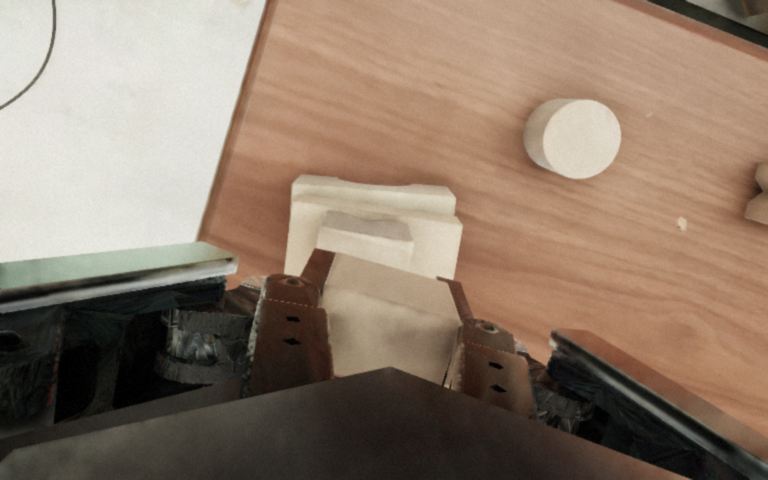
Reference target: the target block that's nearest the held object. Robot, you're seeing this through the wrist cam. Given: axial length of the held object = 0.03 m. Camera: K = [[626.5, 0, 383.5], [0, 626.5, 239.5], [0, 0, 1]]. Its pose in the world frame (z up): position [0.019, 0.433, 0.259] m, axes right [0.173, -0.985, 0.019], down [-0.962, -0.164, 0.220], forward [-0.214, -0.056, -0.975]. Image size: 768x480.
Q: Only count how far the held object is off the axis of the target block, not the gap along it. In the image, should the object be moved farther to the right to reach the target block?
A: No

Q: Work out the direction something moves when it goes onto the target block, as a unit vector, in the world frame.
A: [0.00, 0.00, -1.00]

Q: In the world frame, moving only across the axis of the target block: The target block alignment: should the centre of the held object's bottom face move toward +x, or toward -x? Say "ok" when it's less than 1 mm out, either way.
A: ok

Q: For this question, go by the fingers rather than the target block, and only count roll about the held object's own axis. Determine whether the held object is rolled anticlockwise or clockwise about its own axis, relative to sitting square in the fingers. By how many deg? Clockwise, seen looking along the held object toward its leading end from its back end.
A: clockwise, 3 degrees

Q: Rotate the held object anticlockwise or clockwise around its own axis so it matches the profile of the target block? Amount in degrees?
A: anticlockwise, 6 degrees

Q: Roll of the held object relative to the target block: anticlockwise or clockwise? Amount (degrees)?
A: clockwise, 6 degrees

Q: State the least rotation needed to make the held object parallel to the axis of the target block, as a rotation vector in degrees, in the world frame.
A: [1, -1, 0]

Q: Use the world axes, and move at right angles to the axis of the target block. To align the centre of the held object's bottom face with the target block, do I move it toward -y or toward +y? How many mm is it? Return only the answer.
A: +y, 5 mm

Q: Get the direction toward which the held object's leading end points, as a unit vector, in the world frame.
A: [-0.01, -0.03, -1.00]

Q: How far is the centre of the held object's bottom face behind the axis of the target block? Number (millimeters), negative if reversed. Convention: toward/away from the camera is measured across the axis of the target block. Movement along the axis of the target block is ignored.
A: 0

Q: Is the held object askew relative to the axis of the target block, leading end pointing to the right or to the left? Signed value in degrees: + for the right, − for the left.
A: 1

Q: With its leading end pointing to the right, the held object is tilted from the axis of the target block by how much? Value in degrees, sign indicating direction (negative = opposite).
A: 1

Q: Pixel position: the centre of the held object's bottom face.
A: (377, 319)

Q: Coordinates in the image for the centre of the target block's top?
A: (359, 279)

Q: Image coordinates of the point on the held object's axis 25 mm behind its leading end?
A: (375, 357)

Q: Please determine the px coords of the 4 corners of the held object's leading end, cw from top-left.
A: (336, 250), (449, 282), (416, 385), (307, 355)

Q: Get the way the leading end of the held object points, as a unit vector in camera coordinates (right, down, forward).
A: [0.00, -0.20, 0.98]

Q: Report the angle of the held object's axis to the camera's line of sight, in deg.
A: 19 degrees

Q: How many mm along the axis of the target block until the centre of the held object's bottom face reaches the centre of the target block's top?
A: 35 mm

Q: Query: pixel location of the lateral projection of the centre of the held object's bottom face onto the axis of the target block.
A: (356, 318)

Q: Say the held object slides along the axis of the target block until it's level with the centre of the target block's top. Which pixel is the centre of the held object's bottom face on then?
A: (376, 280)
